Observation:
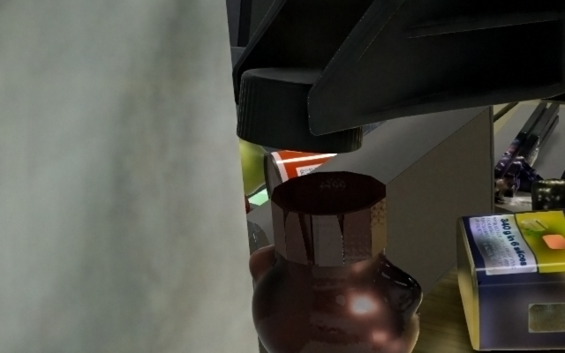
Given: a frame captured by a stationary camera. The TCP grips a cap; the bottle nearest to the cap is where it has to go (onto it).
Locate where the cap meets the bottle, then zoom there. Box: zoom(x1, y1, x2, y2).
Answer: zoom(160, 10, 440, 290)
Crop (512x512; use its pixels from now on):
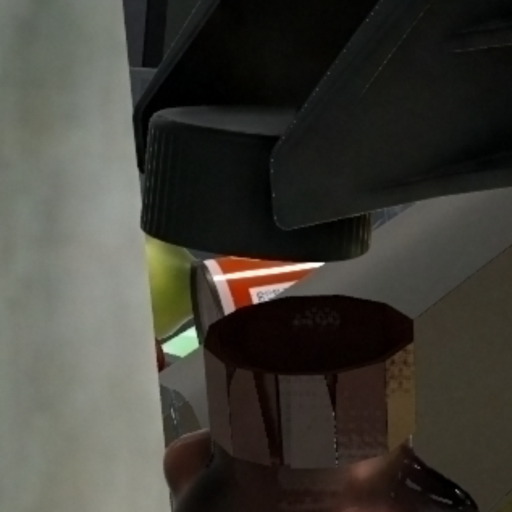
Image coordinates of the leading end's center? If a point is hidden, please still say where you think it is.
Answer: (253, 239)
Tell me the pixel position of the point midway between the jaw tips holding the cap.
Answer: (205, 164)
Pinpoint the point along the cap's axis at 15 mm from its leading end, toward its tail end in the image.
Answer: (261, 150)
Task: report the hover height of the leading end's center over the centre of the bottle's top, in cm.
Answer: 1.1 cm
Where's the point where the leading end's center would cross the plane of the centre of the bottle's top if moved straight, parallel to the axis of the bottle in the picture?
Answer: (257, 299)
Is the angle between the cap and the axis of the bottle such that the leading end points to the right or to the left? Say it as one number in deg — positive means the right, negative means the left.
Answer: -9
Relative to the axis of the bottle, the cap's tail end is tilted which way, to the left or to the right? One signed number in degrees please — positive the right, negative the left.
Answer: +9
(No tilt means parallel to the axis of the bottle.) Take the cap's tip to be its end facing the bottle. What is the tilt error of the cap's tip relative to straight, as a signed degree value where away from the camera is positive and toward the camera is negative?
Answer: -7°
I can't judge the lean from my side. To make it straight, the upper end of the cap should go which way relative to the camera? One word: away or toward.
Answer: toward
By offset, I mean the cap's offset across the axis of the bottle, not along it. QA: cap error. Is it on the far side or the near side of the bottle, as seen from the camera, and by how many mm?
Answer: Far side, 16 mm
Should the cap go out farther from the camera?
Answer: No
